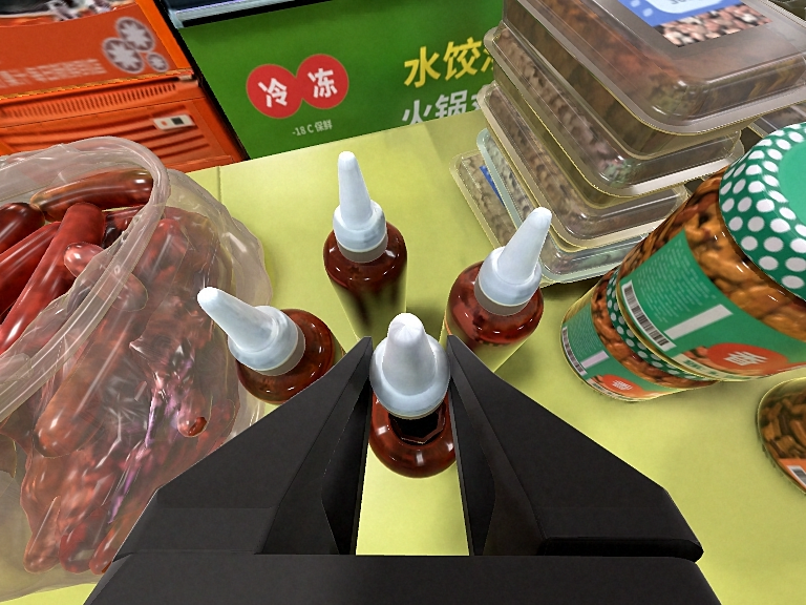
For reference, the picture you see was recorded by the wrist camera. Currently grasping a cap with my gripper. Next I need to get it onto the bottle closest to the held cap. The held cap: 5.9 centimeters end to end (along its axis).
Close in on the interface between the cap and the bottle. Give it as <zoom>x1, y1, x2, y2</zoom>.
<zoom>290, 290, 480, 480</zoom>
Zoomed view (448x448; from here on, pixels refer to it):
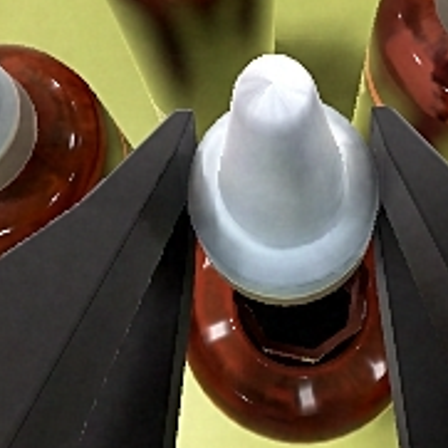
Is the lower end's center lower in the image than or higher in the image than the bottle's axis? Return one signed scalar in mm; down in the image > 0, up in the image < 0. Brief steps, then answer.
Lower end at (284, 215), bottle at (301, 284)
Gap along the axis ≈ 5.2 mm
Pushed straight on, it lands at (285, 221)
Its miss has a component of 63.8 px up in the image
Scale that way ≈ 6.25 px/mm
Offset = 63.8 / 6.25 = 10.2 mm
Answer: -10.2
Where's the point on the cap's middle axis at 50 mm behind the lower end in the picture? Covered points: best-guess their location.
(278, 115)
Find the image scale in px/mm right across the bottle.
6.2
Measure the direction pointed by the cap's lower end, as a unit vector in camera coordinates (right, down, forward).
[0.03, 0.42, 0.91]
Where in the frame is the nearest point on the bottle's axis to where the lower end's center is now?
(301, 281)
